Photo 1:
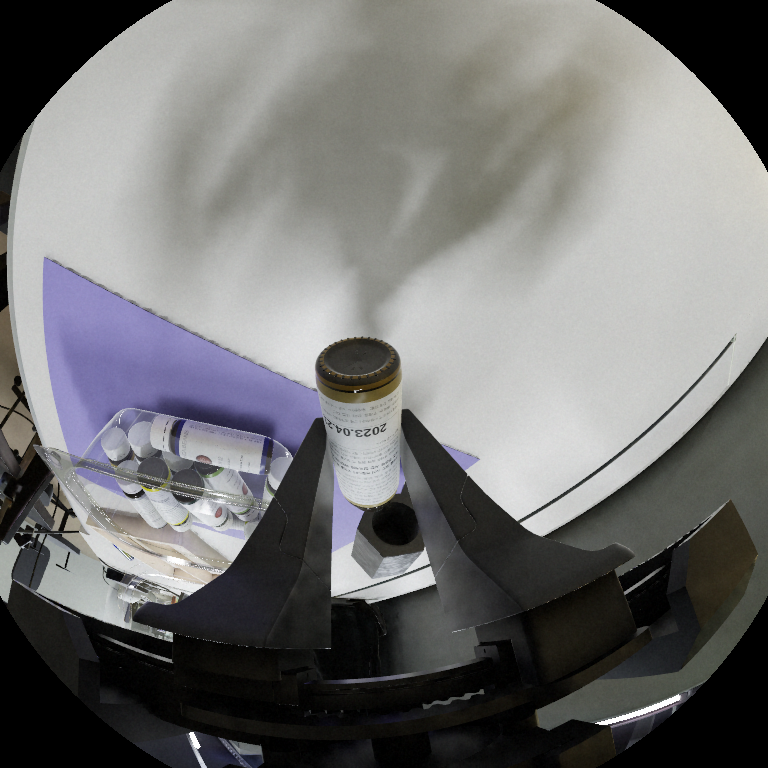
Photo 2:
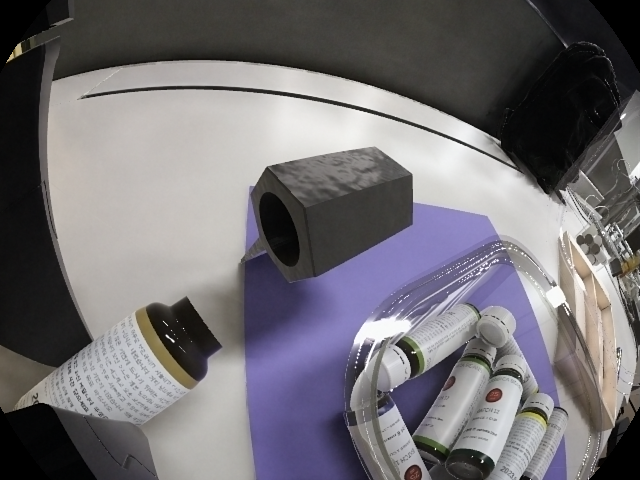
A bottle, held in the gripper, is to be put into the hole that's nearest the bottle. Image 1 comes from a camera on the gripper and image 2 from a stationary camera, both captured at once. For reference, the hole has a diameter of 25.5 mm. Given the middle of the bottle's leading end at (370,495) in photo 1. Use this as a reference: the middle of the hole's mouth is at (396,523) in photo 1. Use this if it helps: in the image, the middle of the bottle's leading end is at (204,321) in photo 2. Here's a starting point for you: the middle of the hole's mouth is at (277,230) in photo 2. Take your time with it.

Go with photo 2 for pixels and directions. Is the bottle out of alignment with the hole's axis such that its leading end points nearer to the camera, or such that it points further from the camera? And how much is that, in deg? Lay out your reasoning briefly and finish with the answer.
If it were straight, the bottle would be seen about 91° from end-on
It's seen about 90° from end-on
Its tail end leans 91 - 90 = 1° nearer to the camera, so its leading end points further from the camera
Answer: 1° further
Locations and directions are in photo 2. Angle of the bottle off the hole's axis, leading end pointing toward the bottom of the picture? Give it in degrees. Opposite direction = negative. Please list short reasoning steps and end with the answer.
Leading end at (204,321)
30 mm back along its center line: (118,382)
If it were straight, that would be at (108,364)
The difference has a component of 20.6 px toward the bottom of the picture
At about 3.98 px/mm, that's 20.6 / 3.98 = 5.2 mm
Its tail end leans asin(5.2 / 30) = 10° that way, so its leading end points toward the top of the picture
Answer: -10
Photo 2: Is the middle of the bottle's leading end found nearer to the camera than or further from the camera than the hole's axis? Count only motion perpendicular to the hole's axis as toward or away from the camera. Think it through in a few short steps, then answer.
Photo 2: leading end at (204,321), hole at (277,230)
Photo 1: leading end at (370,495), hole at (396,523)
Let g be the gap along the axis, d the offset away from photo 2's camera, and s the offset downward in photo 2
s ≈ 15.5 mm
In photo 2 it looks 26.3 mm out along the axis: 0.92 g + 0.39 d - 0.04 s = 26.3
In photo 1 it looks 6.1 mm out along the axis: 0.43 g + 0.9 d - 0.07 s = 6.1
Solving: g = 32.4 mm, d = -7.5 mm
Answer: nearer
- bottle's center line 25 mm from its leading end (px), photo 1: (366,460)
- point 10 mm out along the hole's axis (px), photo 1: (400,515)
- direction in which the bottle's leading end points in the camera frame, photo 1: [0.02, 0.78, 0.62]
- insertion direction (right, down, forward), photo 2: [0.78, -0.34, 0.52]
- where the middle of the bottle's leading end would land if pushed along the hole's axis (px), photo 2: (306,272)
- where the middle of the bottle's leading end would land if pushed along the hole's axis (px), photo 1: (363,524)
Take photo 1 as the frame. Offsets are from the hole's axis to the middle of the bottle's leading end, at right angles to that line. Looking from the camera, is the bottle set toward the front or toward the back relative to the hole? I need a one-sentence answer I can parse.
It is set toward the front.
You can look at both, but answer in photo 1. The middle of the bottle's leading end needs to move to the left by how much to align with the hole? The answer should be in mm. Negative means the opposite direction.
-15.8
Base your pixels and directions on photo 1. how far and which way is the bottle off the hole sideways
15.8 mm left
